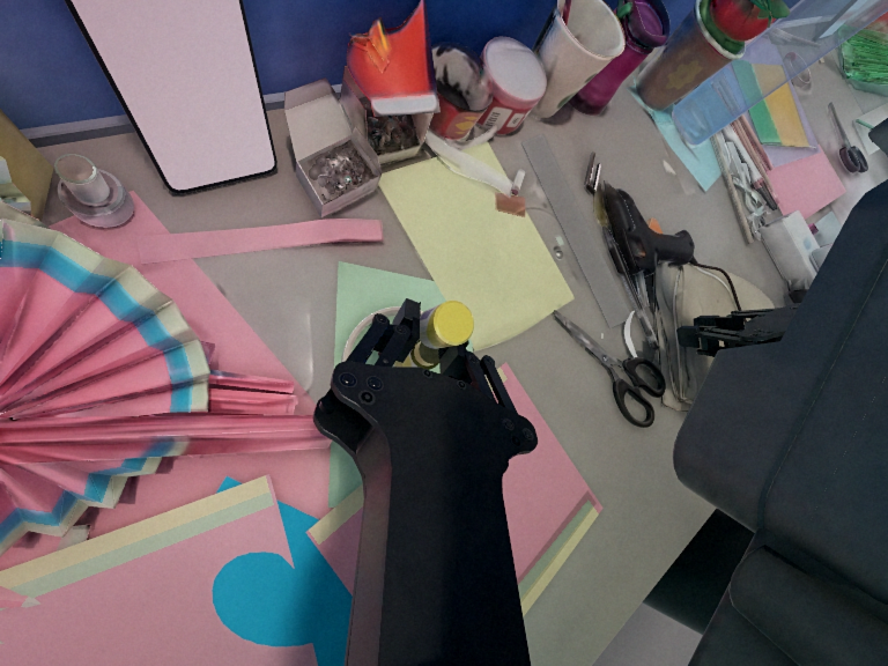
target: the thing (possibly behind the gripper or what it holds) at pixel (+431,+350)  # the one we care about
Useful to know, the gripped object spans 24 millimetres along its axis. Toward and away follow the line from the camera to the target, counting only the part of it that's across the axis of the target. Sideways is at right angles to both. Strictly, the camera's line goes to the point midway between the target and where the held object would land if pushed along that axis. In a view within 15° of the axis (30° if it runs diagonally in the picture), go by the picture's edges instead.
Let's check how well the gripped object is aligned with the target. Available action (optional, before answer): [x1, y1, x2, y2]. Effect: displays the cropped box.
[340, 270, 460, 390]
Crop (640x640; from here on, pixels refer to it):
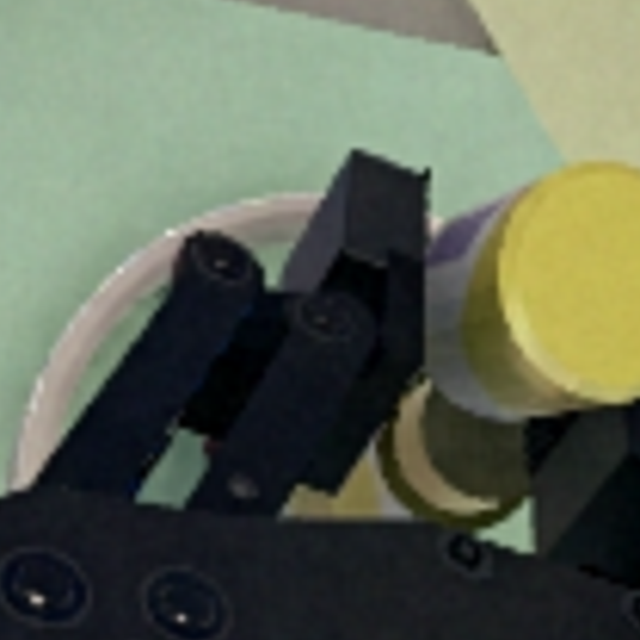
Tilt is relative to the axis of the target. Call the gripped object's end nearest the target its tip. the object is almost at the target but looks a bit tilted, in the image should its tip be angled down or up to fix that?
its tip should be angled down.
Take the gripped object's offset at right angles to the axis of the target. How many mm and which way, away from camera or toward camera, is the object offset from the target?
5.0 mm toward the camera.
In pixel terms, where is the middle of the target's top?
(489, 429)
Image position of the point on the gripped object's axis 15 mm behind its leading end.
(570, 292)
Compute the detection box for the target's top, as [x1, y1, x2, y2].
[419, 356, 557, 502]
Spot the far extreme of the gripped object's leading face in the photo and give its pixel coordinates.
(590, 266)
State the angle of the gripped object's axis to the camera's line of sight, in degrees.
24
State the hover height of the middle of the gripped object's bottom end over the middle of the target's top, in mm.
30.1
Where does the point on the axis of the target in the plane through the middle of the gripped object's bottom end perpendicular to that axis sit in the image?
(594, 379)
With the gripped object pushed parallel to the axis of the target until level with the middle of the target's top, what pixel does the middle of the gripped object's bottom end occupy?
(410, 370)
